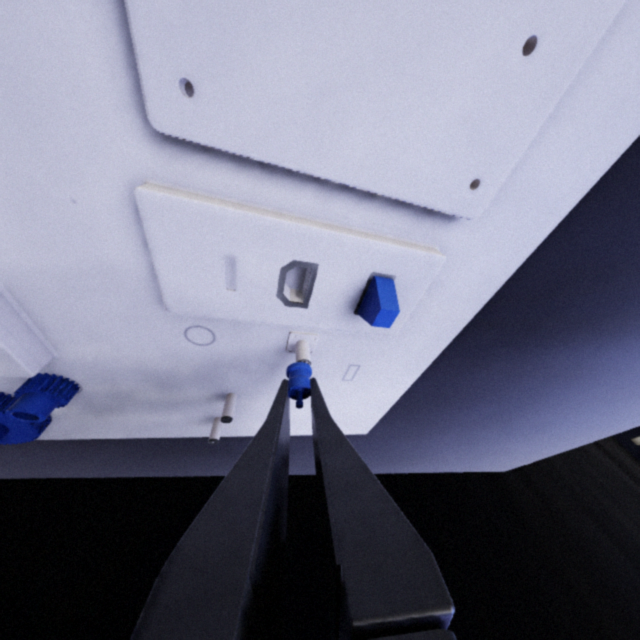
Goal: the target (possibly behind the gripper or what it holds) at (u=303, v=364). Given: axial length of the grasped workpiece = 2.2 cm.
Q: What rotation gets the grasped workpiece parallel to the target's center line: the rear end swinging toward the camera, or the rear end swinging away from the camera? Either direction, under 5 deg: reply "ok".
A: ok

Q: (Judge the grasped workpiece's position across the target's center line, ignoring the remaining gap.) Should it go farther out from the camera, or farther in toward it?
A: Farther in toward the camera, 1.8 mm.

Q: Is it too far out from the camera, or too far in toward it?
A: Too far out from the camera, 1.8 mm.

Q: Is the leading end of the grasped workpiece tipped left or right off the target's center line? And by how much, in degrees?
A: right, 2 deg

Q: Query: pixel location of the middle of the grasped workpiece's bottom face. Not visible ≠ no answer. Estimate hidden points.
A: (299, 369)

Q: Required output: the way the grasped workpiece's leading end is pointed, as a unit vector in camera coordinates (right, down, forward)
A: [-0.08, -0.64, 0.76]

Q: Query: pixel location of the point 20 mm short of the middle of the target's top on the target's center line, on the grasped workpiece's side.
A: (305, 398)

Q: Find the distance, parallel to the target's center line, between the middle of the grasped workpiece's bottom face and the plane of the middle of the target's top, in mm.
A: 1.7 mm

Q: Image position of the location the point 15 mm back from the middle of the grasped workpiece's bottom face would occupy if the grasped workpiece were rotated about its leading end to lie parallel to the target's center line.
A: (300, 394)

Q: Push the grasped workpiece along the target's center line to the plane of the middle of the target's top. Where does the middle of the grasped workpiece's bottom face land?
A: (299, 366)
